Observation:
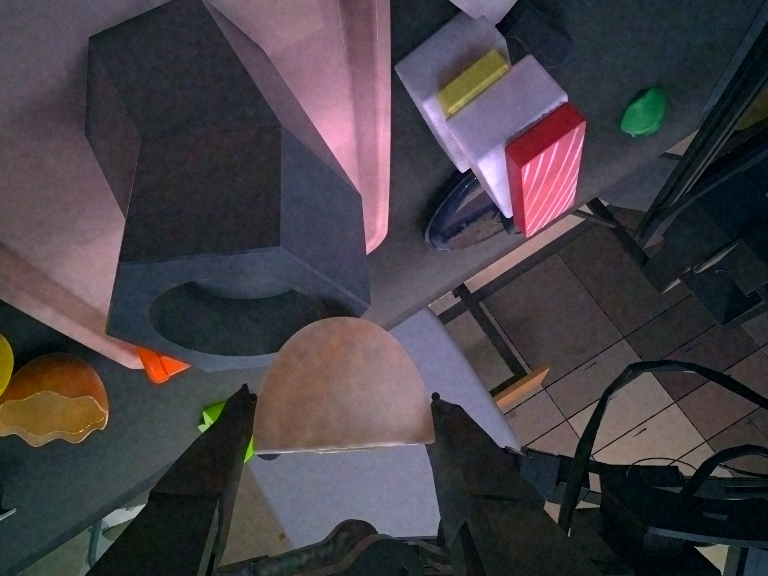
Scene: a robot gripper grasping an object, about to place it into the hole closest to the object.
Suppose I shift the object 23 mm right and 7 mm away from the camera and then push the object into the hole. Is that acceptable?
No. That move goes the wrong way. Swing the object's tail end 14.9 degrees towards the camera, pivoting on its leading end. Move the object 23 mm left and 7 mm away from the camera. Then guide it straight in.
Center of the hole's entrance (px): (237, 321)
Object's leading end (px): (339, 318)
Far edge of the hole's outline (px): (243, 356)
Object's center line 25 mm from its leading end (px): (343, 430)
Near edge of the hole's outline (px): (230, 277)
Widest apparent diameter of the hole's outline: 171 px
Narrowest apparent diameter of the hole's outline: 79 px
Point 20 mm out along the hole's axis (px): (233, 402)
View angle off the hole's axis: 62.1 degrees
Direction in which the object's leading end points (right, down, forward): [-0.06, -0.96, 0.28]
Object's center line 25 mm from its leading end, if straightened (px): (344, 424)
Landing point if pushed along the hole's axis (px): (338, 306)
